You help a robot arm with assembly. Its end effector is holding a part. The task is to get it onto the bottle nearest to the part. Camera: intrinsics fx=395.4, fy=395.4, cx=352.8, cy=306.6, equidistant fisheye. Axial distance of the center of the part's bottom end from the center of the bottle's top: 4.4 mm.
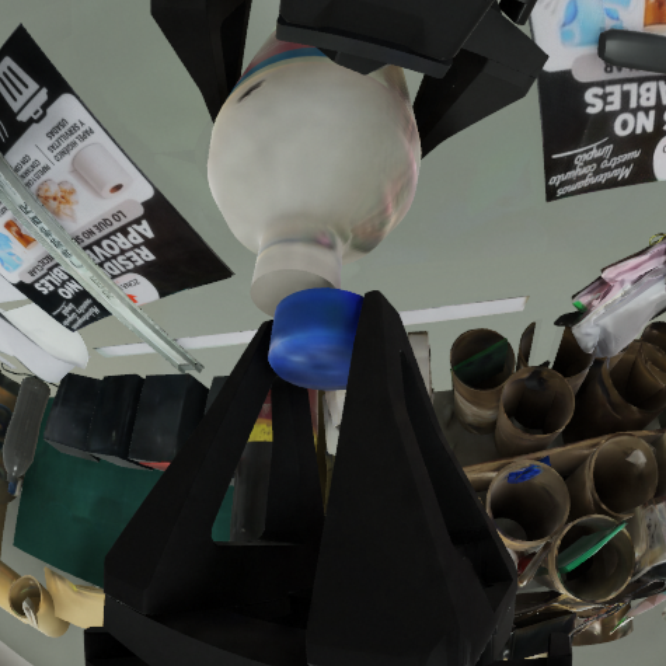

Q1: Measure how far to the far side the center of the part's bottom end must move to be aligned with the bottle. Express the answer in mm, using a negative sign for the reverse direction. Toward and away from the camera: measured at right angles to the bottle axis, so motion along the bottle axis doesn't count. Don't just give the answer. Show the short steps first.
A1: Leading end at (327, 319), bottle at (294, 298)
Gap along the axis ≈ 4.4 mm
Pushed straight on, it lands at (328, 305)
Its miss has a component of 4.4 px to the far side
Scale that way ≈ 2.13 px/mm
Offset = 4.4 / 2.13 = 2.1 mm
=> -2.1

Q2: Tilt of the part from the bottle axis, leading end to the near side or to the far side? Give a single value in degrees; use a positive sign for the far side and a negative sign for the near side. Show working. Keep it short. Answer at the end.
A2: Leading end at (327, 319)
10 mm back along its center line: (325, 353)
If it were straight, that would be at (326, 352)
The difference has a component of 0.3 px to the far side
At about 1.85 px/mm, that's 0.3 / 1.85 = 0.2 mm
Its tail end leans asin(0.2 / 10) = 1° that way, so its leading end points to the near side
=> -1
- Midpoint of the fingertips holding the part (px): (329, 316)
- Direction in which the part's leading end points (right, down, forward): [0.02, -0.83, 0.55]
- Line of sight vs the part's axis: 58°
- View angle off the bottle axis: 55°
